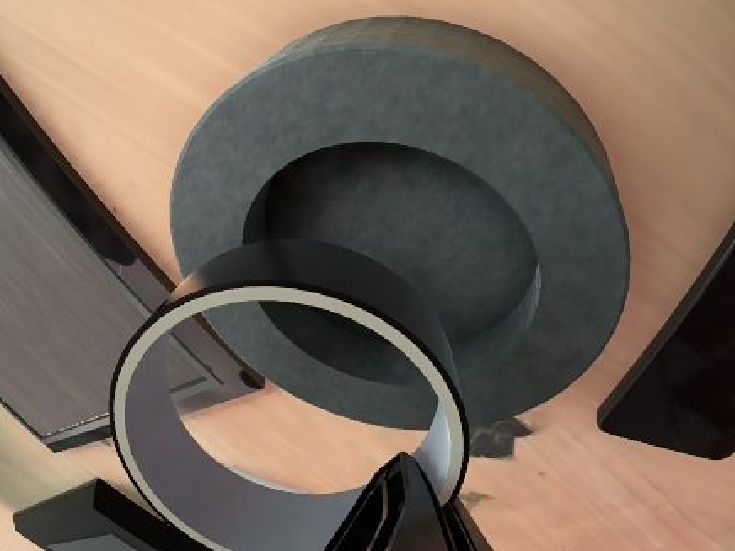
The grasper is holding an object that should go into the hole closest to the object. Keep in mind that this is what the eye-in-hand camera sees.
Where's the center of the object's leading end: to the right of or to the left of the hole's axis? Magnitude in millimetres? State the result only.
left, 11.5 mm
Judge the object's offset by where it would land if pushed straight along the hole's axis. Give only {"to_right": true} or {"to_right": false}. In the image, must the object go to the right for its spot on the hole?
{"to_right": true}
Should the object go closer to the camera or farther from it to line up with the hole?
Closer
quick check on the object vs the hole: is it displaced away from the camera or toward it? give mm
away from the camera, 23.5 mm
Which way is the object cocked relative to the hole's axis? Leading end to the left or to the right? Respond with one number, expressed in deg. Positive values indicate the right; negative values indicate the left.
-5
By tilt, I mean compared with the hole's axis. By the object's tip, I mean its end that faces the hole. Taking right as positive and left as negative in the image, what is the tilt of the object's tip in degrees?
-5°
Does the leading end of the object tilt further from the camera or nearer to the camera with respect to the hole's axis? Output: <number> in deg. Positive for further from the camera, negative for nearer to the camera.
21
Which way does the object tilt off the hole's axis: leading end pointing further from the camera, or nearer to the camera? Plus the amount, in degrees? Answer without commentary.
further, 21°
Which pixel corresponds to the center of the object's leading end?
(298, 388)
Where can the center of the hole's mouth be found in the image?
(384, 282)
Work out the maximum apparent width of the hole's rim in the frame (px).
303 px
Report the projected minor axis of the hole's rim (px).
236 px
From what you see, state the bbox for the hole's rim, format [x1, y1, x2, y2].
[242, 142, 539, 386]
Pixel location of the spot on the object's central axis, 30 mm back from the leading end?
(281, 454)
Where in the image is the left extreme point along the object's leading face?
(154, 334)
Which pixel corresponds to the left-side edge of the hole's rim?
(243, 227)
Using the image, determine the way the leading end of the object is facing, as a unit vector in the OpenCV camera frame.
[0.02, -0.24, 0.97]
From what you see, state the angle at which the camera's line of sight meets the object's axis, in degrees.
32°
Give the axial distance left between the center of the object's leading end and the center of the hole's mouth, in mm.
27.2 mm
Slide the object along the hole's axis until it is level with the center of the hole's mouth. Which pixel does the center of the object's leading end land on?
(326, 323)
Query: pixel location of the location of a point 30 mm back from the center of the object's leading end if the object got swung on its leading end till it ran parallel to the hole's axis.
(261, 477)
